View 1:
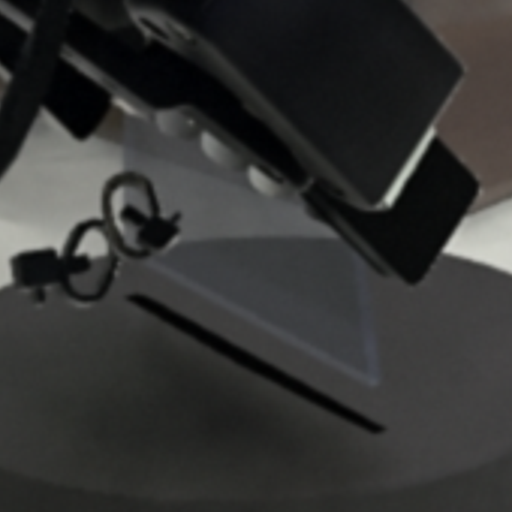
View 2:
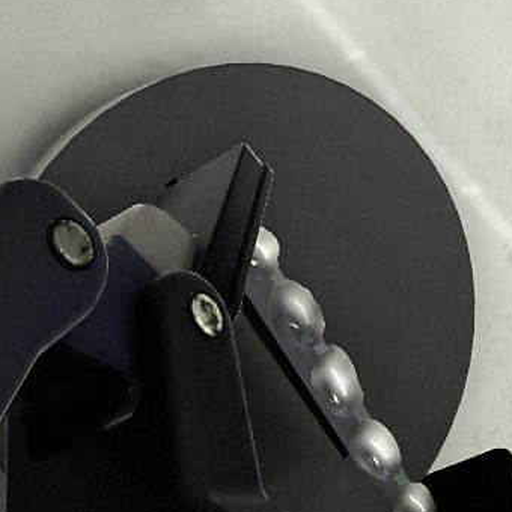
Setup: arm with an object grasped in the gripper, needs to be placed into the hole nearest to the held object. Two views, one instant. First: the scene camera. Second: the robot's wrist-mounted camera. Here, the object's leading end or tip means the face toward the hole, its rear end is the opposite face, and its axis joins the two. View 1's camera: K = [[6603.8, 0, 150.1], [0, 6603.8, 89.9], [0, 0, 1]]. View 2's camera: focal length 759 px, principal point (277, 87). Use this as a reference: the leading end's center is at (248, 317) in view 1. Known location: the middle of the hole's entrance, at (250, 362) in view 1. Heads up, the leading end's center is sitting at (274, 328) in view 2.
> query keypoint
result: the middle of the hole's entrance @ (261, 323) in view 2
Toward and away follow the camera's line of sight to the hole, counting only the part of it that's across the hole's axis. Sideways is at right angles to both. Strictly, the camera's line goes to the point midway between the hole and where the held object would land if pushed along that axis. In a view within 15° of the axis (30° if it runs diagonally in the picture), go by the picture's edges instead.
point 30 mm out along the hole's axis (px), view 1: (243, 196)
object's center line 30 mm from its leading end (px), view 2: (331, 374)
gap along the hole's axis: 7.9 mm
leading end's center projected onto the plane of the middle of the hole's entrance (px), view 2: (261, 321)
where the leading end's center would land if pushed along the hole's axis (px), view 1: (250, 361)

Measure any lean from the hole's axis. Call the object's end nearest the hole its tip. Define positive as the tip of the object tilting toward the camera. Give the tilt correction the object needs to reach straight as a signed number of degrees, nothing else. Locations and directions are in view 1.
3

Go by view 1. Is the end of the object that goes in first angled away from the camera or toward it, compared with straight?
away

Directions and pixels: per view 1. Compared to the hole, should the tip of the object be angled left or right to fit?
Left.

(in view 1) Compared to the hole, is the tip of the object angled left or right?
Right.

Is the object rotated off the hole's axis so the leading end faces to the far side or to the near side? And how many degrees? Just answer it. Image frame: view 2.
far side, 1°

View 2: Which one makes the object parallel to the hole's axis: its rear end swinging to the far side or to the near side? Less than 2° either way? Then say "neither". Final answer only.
neither
